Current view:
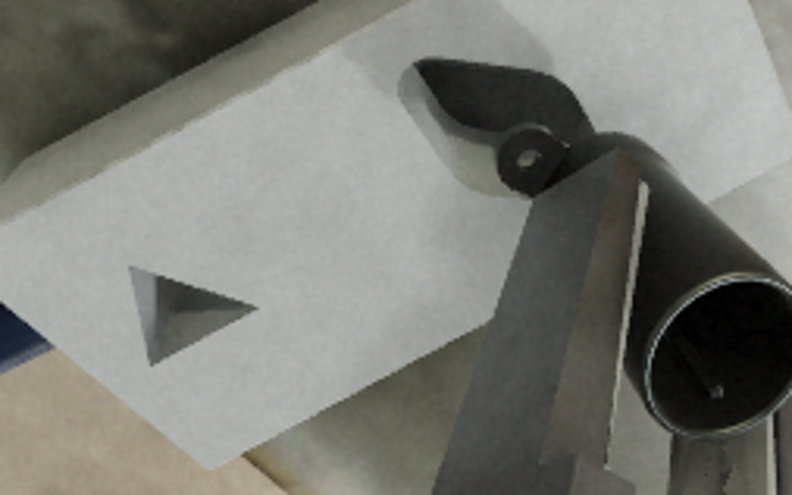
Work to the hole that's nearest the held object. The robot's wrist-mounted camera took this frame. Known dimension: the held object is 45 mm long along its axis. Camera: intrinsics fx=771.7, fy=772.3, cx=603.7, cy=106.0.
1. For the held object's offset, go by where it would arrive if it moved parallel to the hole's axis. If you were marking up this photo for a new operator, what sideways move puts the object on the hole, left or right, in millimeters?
Left, 10.5 mm

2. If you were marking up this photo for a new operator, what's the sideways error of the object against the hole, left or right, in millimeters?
Right, 10.5 mm

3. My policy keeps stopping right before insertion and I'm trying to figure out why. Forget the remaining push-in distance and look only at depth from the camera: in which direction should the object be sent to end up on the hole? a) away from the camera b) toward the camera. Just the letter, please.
b

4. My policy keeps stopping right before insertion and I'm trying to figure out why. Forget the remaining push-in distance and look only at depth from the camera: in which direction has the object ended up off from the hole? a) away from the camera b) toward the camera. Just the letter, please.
a

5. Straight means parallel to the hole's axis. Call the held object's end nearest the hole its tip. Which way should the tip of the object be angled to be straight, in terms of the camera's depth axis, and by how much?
Toward the camera, 7°

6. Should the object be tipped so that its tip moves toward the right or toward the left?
Its tip should move toward the right.

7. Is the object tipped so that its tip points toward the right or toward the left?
Its tip points toward the left.

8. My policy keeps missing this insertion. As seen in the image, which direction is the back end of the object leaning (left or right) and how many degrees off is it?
Right, 7 degrees
